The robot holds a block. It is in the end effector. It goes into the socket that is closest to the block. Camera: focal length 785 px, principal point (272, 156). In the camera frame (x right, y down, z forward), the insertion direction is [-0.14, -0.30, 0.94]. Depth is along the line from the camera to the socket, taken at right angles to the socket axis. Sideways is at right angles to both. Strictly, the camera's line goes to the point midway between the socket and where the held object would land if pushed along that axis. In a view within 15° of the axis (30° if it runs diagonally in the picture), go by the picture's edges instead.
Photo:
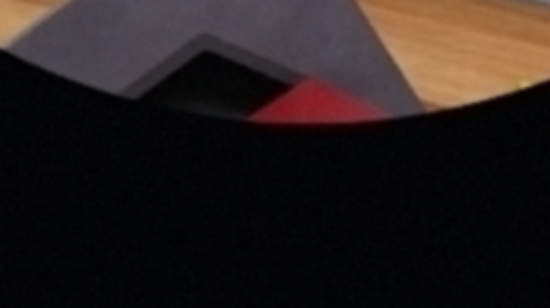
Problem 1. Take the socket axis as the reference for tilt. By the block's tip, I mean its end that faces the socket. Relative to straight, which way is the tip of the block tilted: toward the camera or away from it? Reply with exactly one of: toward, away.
away
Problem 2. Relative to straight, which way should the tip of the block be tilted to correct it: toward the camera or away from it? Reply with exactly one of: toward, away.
toward
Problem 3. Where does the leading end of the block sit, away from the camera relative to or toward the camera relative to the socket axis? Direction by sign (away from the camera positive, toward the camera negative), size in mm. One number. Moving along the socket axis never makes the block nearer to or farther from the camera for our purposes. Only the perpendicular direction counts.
8
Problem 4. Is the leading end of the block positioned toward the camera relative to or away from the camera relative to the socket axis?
away
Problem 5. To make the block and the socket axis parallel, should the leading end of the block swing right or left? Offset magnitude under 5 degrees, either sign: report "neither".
left
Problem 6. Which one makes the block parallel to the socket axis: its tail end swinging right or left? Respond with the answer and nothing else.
right
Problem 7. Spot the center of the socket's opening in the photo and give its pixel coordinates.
(218, 156)
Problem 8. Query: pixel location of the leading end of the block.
(317, 184)
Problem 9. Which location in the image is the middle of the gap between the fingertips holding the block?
(303, 199)
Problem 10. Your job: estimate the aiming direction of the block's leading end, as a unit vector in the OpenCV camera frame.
[0.09, -0.29, 0.95]
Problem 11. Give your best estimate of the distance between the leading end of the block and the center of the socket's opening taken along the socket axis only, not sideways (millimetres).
17 mm
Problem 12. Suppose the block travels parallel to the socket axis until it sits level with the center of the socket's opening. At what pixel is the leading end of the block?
(302, 158)
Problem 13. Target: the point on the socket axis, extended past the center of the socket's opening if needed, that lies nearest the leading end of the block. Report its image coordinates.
(224, 182)
